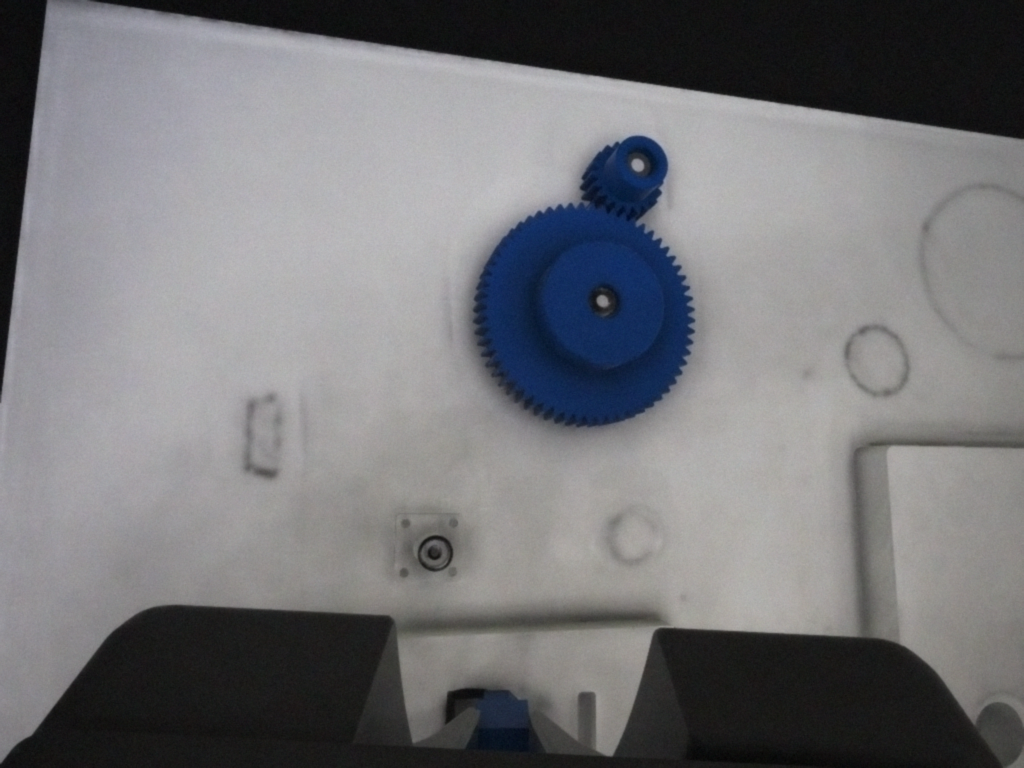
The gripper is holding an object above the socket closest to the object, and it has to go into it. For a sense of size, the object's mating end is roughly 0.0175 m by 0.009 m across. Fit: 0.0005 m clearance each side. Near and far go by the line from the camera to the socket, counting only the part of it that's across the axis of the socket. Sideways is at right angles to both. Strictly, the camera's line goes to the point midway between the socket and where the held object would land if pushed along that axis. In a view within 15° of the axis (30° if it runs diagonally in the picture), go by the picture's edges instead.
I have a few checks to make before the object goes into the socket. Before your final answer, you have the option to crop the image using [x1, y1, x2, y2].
[370, 598, 540, 768]
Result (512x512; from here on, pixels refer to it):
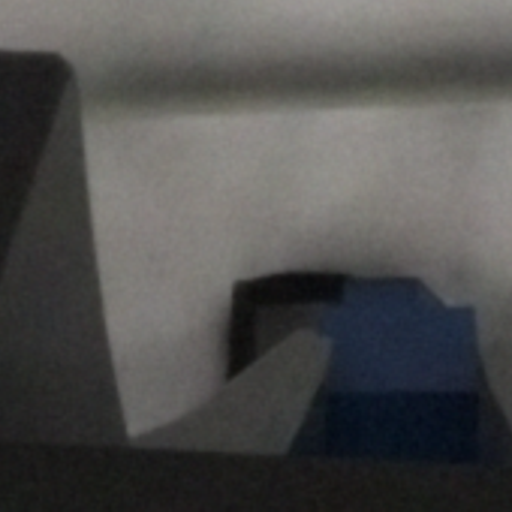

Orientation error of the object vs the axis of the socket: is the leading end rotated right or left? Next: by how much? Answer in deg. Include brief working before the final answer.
Leading end at [401, 389]
10 mm back along its center line: [400, 447]
If it were straight, that would be at [429, 436]
The difference has a component of 31.3 px left
At about 13.77 px/mm, that's 31.3 / 13.77 = 2.3 mm
Its tail end leans asin(2.3 / 10) = 13° that way, so its leading end points right
Answer: right, 13 degrees

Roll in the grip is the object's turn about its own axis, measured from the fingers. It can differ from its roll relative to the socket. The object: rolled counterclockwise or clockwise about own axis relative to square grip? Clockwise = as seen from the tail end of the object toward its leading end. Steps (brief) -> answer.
Across its leading end, its midline runs from [345, 390] to [457, 388]
Square in the fingers, that would run from [345, 386] to [457, 392]
So it's rolled about 3° counterclockwise
Answer: counterclockwise

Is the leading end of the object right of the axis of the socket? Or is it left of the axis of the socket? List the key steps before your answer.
Leading end at [401, 389], socket at [314, 423]
Gap along the axis ≈ 2.5 mm
Pushed straight in, it lands at [394, 378]
Its miss has a component of 92.0 px right
Scale that way ≈ 12.87 px/mm
Offset = 92.0 / 12.87 = 7.1 mm
Answer: right

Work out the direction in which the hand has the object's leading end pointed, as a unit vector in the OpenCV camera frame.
[0.00, 0.07, 1.00]

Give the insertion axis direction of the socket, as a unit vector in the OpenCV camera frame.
[-0.23, 0.14, 0.96]

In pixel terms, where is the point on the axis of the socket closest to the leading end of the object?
[320, 434]
